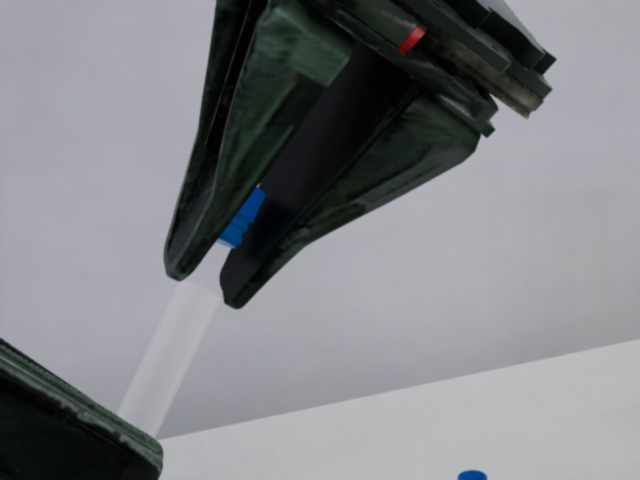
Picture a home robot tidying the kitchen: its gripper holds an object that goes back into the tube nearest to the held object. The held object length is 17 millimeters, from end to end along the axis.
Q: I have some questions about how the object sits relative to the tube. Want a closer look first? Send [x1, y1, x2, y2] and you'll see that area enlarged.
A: [150, 210, 260, 320]
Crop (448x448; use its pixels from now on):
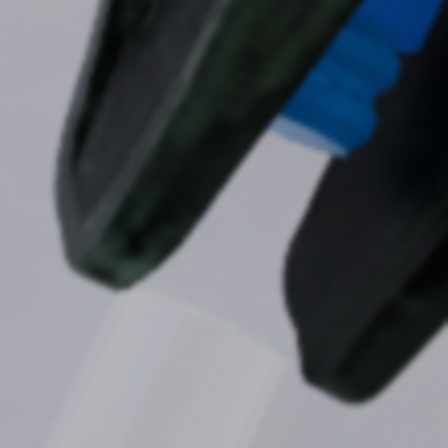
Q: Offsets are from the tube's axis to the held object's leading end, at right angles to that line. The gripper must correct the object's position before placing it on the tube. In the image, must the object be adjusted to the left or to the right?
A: To the right
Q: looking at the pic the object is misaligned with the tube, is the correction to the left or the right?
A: to the right
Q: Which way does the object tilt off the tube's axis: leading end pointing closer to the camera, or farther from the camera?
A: Closer
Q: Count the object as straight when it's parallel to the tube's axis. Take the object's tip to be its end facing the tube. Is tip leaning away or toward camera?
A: toward
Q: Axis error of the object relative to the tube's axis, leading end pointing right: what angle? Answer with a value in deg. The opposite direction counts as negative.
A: 2
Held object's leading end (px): (283, 127)
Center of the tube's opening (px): (208, 315)
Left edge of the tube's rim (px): (128, 278)
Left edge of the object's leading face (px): (207, 94)
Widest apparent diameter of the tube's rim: 174 px
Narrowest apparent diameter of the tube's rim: 3 px
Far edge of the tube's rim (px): (207, 316)
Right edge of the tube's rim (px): (288, 351)
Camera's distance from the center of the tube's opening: 27.1 cm
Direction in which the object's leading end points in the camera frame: [-0.38, 0.91, -0.18]
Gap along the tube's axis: 13.4 mm
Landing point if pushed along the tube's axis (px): (197, 310)
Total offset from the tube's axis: 2.6 mm
